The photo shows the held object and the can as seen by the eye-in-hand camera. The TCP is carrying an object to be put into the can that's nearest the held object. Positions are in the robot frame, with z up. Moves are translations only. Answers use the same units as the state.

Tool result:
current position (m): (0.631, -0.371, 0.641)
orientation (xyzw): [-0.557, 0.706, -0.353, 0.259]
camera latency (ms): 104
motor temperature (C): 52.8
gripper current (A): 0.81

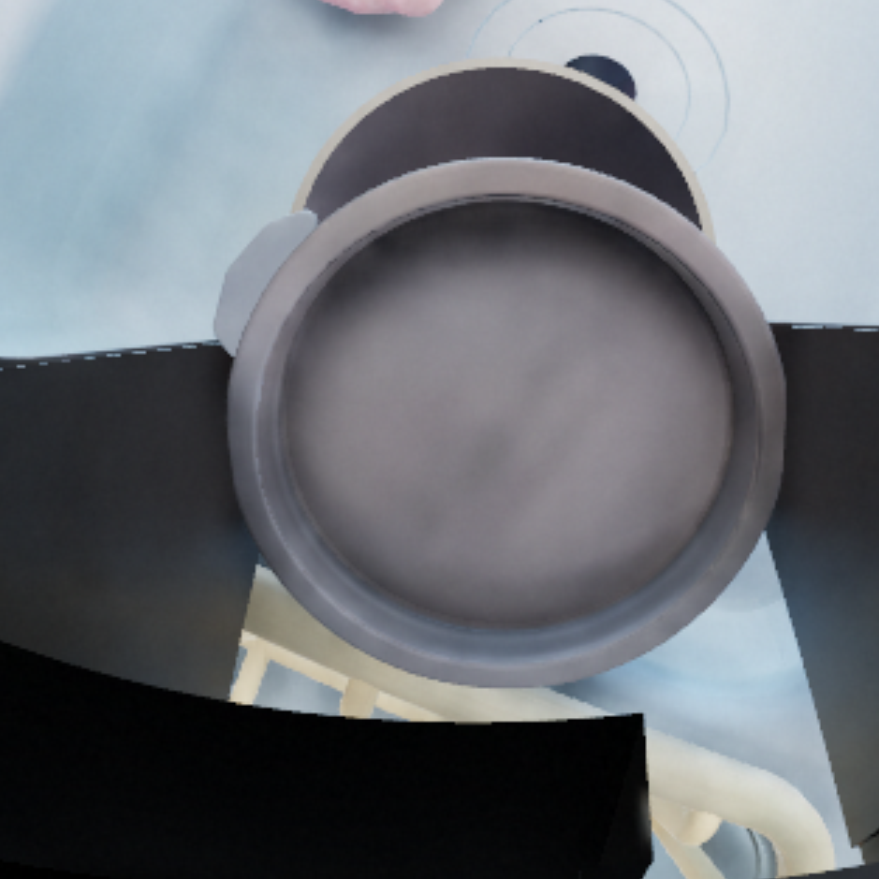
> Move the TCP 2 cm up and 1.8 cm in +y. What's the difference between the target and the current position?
(0.000, 0.018, 0.020)
